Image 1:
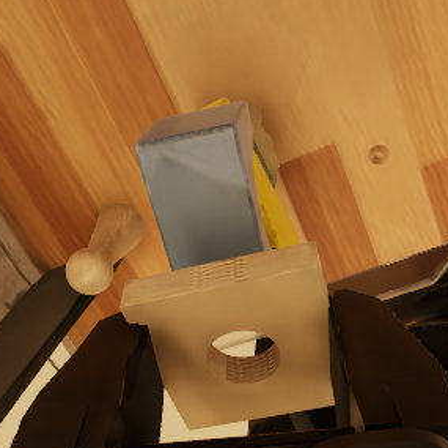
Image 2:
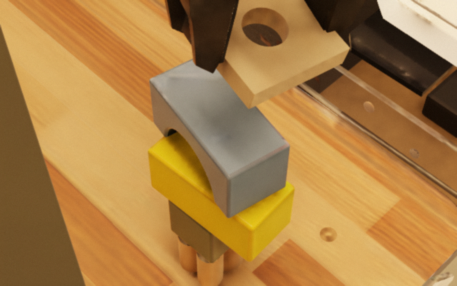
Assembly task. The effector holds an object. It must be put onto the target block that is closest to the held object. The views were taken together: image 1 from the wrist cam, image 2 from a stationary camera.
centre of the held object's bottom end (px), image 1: (244, 330)
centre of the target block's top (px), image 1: (209, 237)
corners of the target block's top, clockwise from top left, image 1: (130, 144), (236, 122), (279, 318), (188, 330)
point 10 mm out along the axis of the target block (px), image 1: (204, 251)
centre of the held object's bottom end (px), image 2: (260, 42)
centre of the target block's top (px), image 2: (217, 110)
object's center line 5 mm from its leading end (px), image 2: (263, 33)
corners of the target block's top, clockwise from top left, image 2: (147, 77), (208, 49), (292, 144), (227, 179)
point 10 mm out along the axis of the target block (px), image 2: (217, 93)
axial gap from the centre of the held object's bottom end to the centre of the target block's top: 39.3 mm
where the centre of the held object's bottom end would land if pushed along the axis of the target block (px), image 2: (256, 111)
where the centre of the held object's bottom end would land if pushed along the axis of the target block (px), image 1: (258, 258)
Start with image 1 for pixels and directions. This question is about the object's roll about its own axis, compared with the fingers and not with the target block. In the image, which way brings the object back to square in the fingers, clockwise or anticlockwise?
clockwise
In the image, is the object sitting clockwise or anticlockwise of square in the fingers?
anticlockwise
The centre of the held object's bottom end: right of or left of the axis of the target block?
right
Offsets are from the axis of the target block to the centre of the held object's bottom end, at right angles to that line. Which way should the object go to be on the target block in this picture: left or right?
left
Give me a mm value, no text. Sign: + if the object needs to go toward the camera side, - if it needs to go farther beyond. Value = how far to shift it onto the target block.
2.2
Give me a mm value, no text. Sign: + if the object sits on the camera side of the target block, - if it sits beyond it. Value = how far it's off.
-2.2
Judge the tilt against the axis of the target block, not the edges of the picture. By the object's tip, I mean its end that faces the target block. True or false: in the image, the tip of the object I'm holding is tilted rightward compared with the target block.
False
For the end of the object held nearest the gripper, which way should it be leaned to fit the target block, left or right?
left
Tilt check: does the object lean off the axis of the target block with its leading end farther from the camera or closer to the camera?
closer
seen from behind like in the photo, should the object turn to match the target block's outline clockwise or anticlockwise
clockwise
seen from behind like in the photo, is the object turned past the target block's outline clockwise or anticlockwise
anticlockwise
